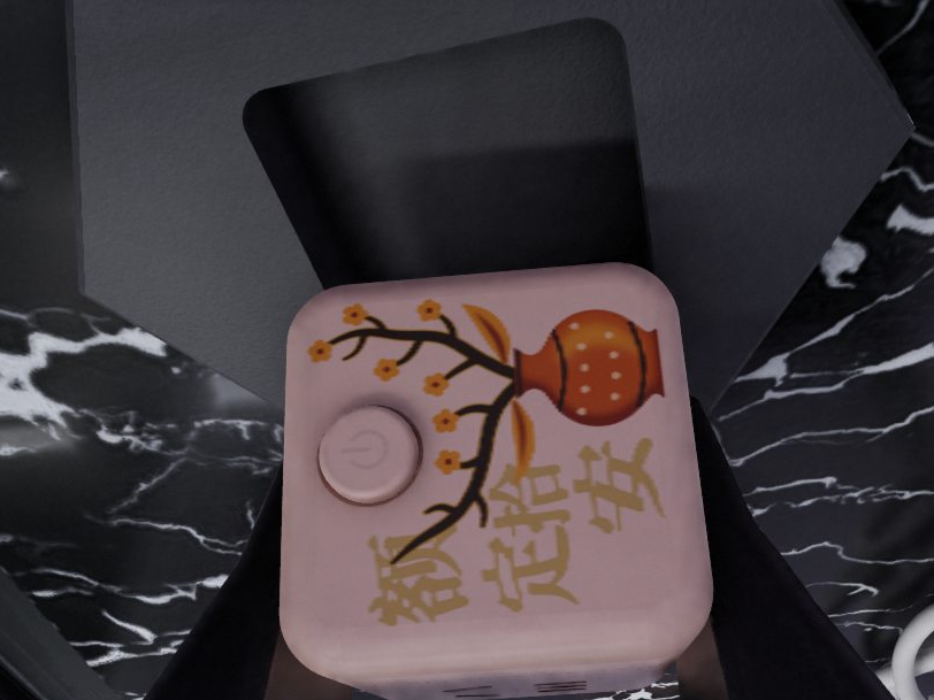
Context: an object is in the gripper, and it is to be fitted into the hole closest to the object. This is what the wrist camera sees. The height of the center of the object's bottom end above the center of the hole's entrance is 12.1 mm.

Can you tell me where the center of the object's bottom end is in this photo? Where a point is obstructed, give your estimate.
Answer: [493, 345]
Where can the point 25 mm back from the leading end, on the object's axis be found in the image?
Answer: [500, 482]
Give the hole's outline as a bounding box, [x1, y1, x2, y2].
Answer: [228, 8, 661, 366]
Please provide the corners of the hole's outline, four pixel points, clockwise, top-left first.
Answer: [228, 97], [621, 8], [661, 314], [362, 366]
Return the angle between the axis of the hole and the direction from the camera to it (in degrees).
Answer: 37.2
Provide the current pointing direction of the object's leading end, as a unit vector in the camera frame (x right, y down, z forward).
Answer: [-0.06, -0.94, 0.34]
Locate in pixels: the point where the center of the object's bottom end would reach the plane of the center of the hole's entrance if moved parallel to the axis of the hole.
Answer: [492, 298]
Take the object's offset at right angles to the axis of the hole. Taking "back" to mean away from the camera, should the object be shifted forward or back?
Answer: forward
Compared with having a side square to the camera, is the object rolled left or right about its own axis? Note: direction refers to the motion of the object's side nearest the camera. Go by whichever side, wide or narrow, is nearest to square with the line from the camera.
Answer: left
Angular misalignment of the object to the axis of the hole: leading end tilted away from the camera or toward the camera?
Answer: toward
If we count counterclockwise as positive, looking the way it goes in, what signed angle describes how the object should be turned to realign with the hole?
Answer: 7.4°
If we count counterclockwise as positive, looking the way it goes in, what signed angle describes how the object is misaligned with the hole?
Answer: -7.4°
